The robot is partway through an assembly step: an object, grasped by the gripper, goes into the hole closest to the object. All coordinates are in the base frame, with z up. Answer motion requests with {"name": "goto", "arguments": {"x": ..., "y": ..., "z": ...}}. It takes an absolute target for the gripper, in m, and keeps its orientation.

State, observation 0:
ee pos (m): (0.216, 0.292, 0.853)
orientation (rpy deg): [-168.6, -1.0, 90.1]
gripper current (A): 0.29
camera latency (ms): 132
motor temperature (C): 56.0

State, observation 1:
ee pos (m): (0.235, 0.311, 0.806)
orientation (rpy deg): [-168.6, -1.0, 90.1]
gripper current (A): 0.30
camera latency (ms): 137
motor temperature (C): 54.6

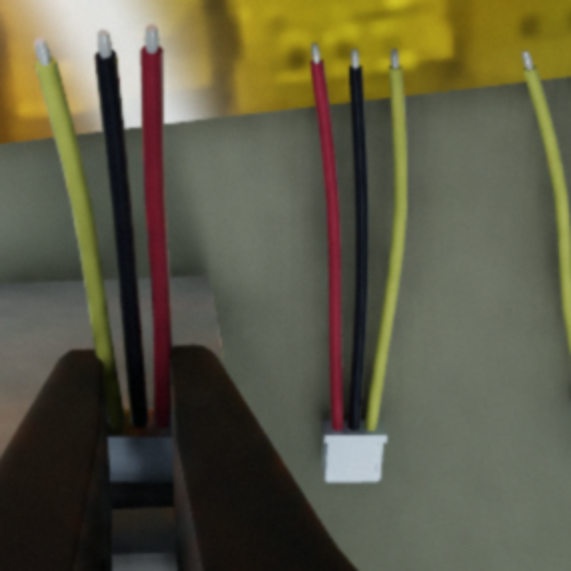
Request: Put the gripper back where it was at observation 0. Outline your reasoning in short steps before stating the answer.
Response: Now at (0.235, 0.311, 0.806)
Move by (-0.019, -0.019, 0.047)
x: 0.235 - 0.019 = 0.216
y: 0.311 - 0.019 = 0.292
z: 0.806 + 0.047 = 0.853
Final answer: {"name": "goto", "arguments": {"x": 0.216, "y": 0.292, "z": 0.853}}
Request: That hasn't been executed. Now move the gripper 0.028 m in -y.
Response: {"name": "goto", "arguments": {"x": 0.235, "y": 0.283, "z": 0.806}}
